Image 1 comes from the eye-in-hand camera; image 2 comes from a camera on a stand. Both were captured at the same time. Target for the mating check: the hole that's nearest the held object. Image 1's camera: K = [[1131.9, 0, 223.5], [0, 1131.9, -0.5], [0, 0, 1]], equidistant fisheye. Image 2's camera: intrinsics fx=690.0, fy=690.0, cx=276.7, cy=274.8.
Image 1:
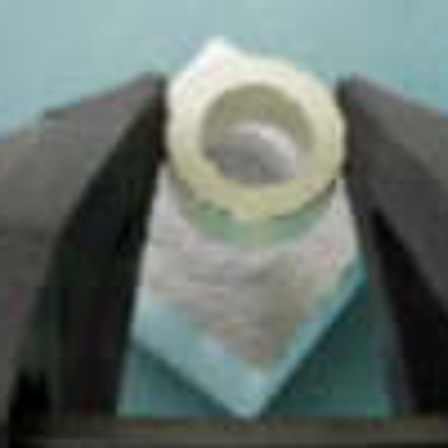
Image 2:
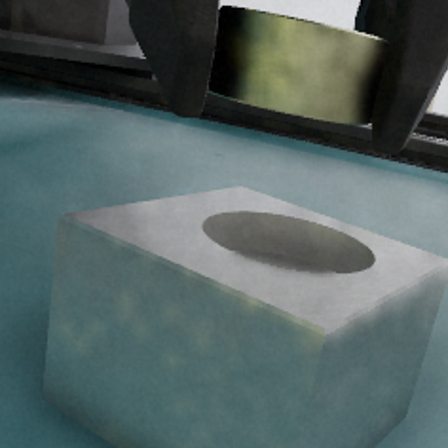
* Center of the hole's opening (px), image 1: [220, 199]
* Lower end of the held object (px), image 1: [251, 170]
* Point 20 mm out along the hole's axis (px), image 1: [226, 142]
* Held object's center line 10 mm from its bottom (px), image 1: [255, 141]
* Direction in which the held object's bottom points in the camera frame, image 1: [-0.04, 0.54, 0.84]
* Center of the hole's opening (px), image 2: [289, 239]
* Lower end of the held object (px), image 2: [288, 106]
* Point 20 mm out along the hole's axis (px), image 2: [316, 110]
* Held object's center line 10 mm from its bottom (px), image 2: [302, 38]
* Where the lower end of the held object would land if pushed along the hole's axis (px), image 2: [264, 227]
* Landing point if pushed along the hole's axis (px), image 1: [243, 222]
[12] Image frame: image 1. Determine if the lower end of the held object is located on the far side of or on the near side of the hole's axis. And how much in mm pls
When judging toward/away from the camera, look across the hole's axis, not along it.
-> 3.6 mm to the near side
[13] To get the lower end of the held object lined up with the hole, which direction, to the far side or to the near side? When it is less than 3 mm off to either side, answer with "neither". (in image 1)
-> Far side
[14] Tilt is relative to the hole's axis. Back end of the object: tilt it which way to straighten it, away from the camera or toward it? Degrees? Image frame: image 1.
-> Away from the camera, 2.4°
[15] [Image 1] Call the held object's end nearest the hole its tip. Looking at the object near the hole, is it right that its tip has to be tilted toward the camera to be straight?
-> Yes
